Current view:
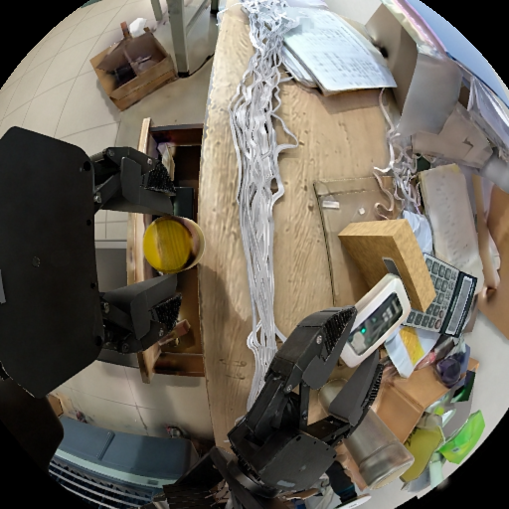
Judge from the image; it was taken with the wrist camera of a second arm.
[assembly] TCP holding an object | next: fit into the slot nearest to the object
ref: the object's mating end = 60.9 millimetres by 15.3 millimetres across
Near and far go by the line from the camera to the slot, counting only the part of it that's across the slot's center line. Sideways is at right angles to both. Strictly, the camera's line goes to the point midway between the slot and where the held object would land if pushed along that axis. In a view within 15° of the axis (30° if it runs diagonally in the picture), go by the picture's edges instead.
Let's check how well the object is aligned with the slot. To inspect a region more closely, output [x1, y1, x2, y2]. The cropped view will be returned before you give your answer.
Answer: [320, 250, 480, 410]
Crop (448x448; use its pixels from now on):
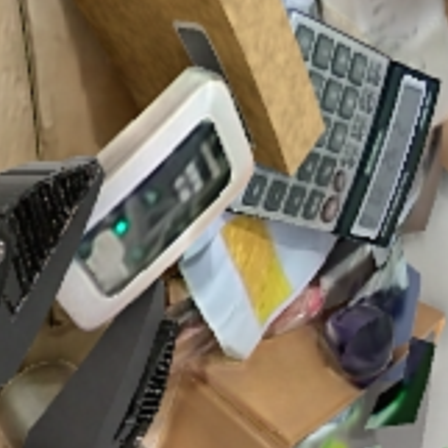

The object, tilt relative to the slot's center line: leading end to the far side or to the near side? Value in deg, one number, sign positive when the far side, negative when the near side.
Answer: -1

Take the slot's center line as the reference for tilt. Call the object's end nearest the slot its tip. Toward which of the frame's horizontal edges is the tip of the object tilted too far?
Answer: Toward the bottom edge

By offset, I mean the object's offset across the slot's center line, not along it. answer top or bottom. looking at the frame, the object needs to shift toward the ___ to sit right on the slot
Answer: top

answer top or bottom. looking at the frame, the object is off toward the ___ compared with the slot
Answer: bottom

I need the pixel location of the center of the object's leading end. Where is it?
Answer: [231, 115]

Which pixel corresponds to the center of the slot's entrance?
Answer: [218, 88]

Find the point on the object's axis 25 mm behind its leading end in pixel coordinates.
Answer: [190, 159]

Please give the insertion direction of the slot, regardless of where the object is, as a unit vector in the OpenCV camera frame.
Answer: [0.77, -0.64, 0.05]

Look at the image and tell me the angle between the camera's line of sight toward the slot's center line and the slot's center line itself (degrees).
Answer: 63°

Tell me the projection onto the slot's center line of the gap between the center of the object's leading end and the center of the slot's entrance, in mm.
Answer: 3.9 mm

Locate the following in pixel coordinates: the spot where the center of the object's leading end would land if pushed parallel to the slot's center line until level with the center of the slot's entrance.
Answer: [236, 108]
